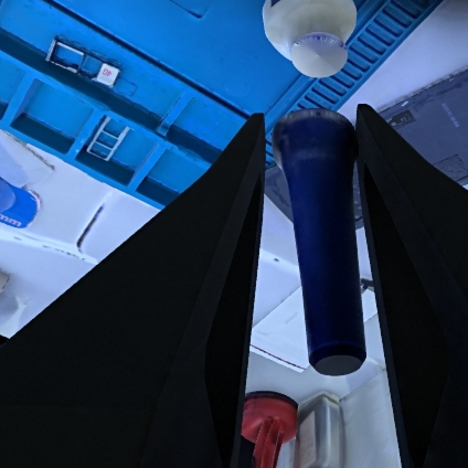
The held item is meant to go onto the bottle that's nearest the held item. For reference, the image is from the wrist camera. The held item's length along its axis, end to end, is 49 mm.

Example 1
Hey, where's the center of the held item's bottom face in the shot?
(313, 135)
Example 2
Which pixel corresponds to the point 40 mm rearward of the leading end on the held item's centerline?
(333, 306)
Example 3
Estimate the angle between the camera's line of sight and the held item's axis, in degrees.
48 degrees
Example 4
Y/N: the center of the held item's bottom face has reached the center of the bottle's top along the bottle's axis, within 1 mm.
No
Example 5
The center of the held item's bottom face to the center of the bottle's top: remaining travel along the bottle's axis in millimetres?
23.9 mm
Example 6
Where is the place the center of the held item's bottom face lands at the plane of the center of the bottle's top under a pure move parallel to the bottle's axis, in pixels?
(311, 84)
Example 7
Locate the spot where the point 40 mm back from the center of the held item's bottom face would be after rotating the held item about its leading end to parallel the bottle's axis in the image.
(319, 292)
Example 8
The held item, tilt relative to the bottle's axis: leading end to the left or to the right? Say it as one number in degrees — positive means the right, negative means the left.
-3
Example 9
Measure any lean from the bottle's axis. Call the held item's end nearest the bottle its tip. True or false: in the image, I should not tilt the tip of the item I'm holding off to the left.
True
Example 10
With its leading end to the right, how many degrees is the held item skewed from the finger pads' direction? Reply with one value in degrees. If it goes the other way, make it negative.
-3
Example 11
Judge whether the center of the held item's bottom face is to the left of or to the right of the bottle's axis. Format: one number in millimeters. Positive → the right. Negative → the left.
-2.8
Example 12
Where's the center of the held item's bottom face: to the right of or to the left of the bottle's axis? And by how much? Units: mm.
Left, 2.8 mm
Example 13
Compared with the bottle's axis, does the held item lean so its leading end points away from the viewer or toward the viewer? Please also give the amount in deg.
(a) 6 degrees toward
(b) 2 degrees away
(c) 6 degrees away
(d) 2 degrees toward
a
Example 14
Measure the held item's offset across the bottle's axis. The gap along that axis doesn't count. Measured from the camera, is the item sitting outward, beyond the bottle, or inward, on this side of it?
Outward
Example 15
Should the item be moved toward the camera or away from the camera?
toward the camera
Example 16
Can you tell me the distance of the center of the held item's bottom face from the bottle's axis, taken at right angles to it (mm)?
10.7 mm
